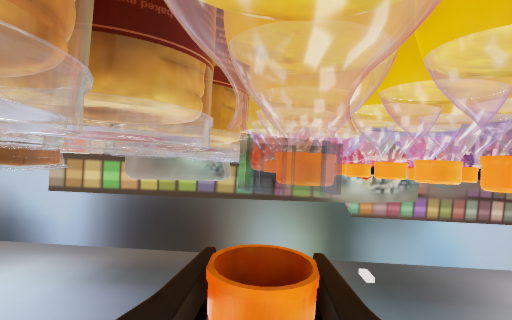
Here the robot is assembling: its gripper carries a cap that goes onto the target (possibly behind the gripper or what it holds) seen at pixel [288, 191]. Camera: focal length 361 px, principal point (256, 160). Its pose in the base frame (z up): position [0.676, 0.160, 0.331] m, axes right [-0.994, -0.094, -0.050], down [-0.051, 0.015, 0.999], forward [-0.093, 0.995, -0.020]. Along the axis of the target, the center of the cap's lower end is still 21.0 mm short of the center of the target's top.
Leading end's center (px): (263, 263)
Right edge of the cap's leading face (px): (320, 267)
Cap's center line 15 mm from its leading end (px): (260, 314)
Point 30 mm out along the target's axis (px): (282, 309)
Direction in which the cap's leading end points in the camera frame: [0.05, -0.99, -0.11]
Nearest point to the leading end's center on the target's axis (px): (284, 274)
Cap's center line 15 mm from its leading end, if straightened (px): (260, 318)
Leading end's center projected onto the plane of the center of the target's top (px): (266, 188)
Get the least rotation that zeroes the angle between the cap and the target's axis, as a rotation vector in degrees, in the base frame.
[8, 1, 0]
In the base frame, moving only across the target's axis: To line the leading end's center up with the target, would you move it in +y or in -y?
-y
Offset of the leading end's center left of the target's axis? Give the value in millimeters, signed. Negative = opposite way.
+5.7
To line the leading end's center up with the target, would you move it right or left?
Right
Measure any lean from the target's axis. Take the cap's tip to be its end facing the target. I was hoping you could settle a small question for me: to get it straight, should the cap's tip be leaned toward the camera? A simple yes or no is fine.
No
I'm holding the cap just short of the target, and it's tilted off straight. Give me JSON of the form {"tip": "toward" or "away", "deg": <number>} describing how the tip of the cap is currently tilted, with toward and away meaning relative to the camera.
{"tip": "toward", "deg": 8}
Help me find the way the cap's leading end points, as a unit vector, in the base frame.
[0.02, -0.13, -0.99]
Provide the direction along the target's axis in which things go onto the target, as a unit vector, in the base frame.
[0.00, 0.00, -1.00]
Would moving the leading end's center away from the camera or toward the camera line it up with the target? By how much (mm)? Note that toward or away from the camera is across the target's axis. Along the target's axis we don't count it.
Can't tell exactly from this view: probably between 20.0 mm toward and 5.0 mm toward. I'd look again from closer, or from another side.
